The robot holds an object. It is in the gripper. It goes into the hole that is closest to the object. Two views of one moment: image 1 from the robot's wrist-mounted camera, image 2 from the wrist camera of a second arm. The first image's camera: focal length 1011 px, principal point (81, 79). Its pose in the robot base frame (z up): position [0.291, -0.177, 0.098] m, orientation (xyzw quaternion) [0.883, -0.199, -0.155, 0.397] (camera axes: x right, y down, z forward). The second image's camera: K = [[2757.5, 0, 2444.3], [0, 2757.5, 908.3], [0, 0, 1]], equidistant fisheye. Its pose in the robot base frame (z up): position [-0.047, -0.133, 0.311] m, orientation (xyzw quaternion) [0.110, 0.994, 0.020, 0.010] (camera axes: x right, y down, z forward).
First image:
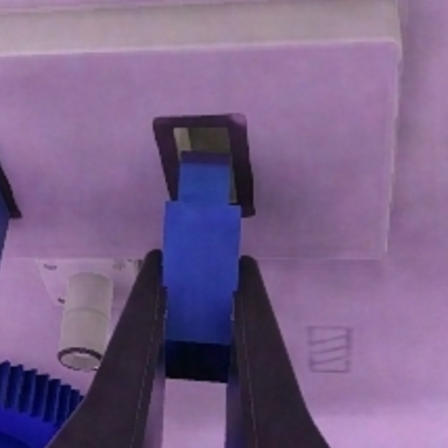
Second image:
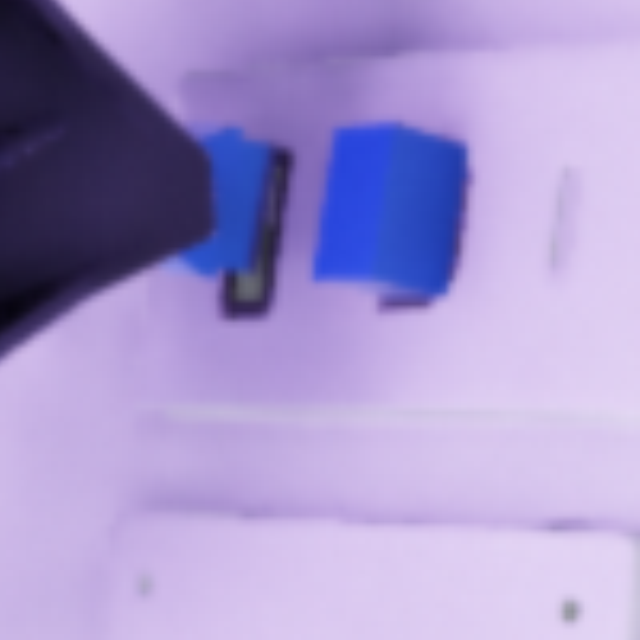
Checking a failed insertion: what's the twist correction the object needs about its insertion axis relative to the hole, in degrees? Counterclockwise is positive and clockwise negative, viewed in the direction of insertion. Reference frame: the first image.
7°

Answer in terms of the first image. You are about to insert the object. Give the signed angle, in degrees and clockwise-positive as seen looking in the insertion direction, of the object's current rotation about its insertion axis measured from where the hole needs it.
+7°

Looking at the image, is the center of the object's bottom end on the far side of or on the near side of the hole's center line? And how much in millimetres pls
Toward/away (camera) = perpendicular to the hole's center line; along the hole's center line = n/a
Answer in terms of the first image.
far side, 3.6 mm

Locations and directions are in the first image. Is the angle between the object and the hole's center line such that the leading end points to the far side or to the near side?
far side
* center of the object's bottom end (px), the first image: (203, 193)
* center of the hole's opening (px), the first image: (206, 170)
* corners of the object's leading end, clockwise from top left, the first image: (180, 150), (230, 153), (224, 233), (179, 230)
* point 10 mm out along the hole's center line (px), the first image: (204, 231)
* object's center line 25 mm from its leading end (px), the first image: (195, 354)
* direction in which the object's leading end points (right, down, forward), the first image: [0.12, -0.72, 0.68]
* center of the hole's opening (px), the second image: (254, 233)
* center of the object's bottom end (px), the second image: (254, 207)
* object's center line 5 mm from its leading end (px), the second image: (230, 204)
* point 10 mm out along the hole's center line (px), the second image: (208, 222)
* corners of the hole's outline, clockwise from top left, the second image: (248, 167), (281, 165), (261, 300), (229, 301)
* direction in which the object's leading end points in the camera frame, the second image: [0.03, -0.11, 0.99]
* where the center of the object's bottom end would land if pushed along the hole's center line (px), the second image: (261, 209)
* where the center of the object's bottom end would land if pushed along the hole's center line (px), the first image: (204, 184)
